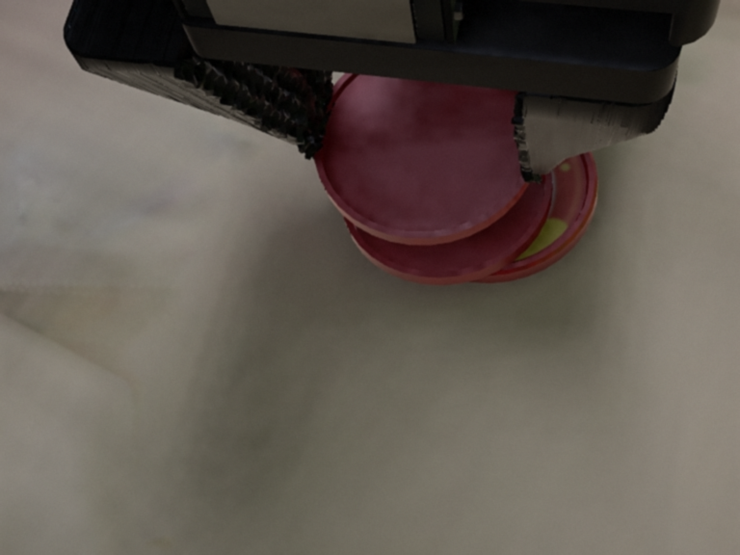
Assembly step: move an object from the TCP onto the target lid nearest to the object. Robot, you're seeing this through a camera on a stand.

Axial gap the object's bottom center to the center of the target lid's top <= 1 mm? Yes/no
No
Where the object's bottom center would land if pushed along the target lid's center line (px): x=435, y=181
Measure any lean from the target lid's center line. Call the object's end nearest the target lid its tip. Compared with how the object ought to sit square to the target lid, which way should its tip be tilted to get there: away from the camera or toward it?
Toward it
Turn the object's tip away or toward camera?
toward
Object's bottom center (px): x=426, y=143
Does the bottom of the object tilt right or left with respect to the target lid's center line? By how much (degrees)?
1° left
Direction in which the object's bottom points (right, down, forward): [0.15, 0.37, 0.92]
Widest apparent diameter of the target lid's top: 213 px
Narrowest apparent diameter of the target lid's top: 175 px
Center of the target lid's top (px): x=444, y=183
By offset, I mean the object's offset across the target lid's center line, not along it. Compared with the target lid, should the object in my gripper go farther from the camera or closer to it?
It should go closer to the camera.
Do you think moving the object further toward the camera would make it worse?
No
